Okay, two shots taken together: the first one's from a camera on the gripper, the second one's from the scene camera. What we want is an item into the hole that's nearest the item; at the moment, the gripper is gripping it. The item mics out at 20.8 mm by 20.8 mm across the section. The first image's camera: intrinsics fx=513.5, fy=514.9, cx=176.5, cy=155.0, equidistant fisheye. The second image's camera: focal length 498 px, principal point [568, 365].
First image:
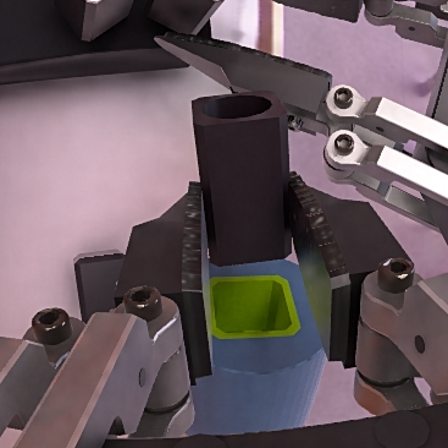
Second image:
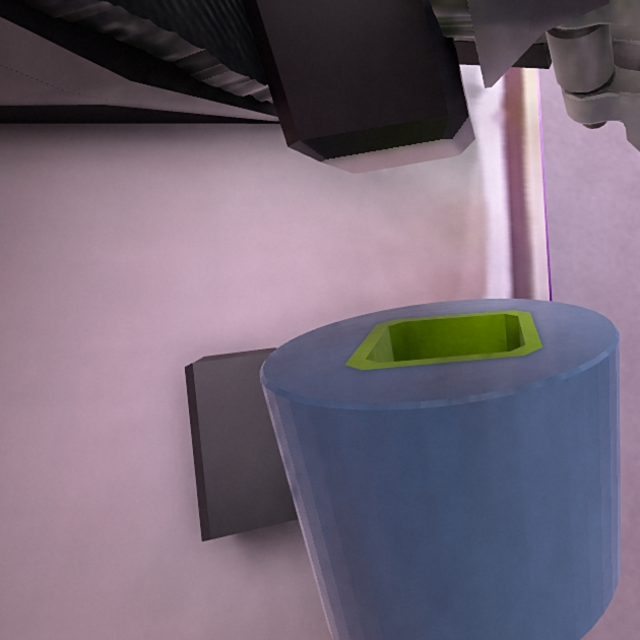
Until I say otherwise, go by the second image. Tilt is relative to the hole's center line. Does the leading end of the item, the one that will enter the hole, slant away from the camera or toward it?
toward
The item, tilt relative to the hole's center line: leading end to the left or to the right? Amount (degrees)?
Right, 7°
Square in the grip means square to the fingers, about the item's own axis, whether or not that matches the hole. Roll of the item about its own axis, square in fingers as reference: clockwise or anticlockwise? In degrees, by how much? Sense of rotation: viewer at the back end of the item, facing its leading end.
Anticlockwise, 1°
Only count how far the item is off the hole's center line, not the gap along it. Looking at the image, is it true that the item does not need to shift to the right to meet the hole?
No
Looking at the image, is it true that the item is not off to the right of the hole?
Yes
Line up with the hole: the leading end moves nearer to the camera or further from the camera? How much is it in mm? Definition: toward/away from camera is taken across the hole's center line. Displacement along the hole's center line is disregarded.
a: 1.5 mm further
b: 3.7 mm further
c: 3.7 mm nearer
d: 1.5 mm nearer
b
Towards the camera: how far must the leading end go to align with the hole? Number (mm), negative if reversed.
-3.7
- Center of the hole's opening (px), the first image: [250, 305]
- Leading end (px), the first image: [247, 246]
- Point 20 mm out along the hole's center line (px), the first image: [256, 253]
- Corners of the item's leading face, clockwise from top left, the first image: [209, 230], [278, 222], [291, 262], [213, 272]
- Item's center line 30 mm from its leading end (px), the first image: [239, 141]
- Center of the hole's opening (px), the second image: [451, 334]
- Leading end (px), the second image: [398, 157]
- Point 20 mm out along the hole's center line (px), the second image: [434, 201]
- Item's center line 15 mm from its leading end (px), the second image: [364, 28]
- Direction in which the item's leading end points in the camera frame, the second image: [0.18, 0.94, 0.29]
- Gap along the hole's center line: 25.8 mm
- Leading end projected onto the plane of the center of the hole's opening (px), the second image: [425, 344]
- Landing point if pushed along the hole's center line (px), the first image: [240, 315]
